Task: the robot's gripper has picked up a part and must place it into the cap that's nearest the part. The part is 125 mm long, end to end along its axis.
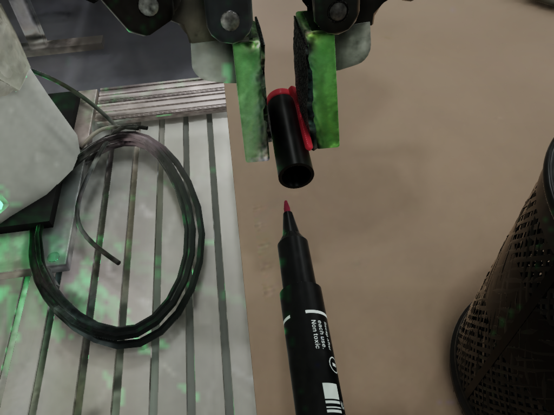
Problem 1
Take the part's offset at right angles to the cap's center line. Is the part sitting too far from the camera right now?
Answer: Yes

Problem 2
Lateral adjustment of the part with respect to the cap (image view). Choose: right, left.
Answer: Right

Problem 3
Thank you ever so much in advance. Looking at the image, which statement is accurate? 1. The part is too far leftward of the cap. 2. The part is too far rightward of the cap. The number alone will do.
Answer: 1

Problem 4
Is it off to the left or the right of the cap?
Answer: left
